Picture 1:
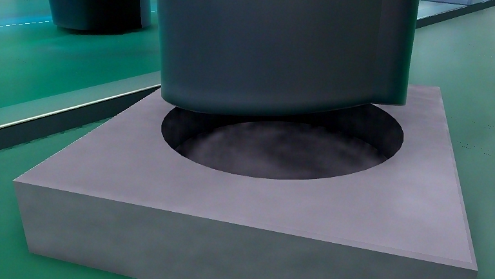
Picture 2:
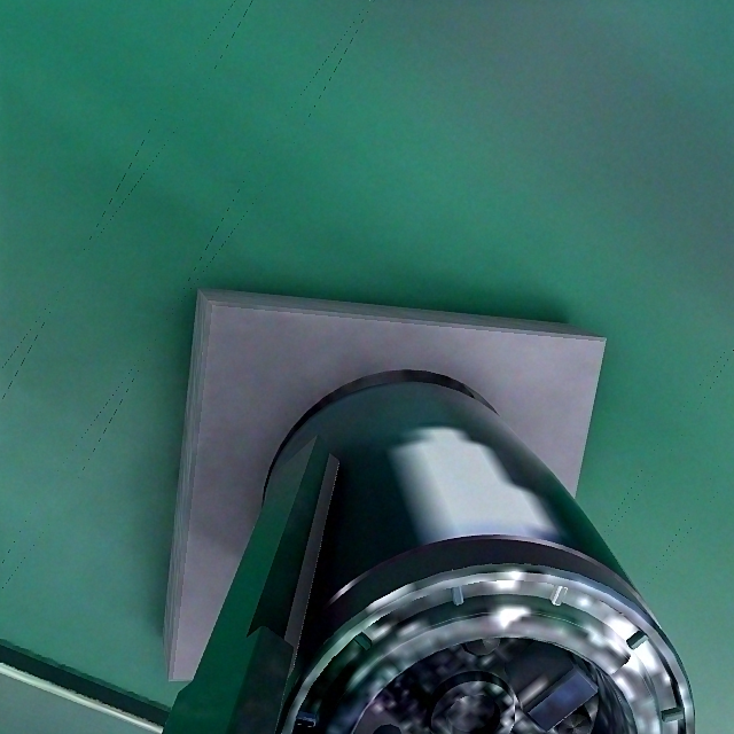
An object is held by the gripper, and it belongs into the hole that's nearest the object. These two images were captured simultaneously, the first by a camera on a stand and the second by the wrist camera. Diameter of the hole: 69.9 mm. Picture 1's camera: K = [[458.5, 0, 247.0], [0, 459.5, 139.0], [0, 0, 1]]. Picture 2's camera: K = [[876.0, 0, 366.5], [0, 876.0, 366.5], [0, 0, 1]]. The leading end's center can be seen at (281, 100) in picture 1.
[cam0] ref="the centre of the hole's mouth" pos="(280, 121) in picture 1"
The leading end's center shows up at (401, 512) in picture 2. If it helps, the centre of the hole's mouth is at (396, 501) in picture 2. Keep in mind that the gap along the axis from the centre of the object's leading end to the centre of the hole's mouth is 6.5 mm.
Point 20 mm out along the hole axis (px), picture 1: (283, 55)
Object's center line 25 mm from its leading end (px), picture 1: (284, 11)
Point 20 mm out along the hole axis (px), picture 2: (423, 533)
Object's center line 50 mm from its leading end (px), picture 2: (439, 619)
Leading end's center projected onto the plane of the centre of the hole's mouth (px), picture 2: (393, 502)
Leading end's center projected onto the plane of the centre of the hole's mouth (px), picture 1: (280, 120)
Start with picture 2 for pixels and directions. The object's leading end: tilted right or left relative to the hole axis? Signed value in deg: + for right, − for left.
11
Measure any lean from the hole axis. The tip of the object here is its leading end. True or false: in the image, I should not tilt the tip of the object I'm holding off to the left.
False
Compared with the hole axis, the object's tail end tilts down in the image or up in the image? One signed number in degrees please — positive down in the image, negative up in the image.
1
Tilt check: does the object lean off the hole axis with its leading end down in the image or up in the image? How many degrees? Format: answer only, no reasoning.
Up, 1 degree
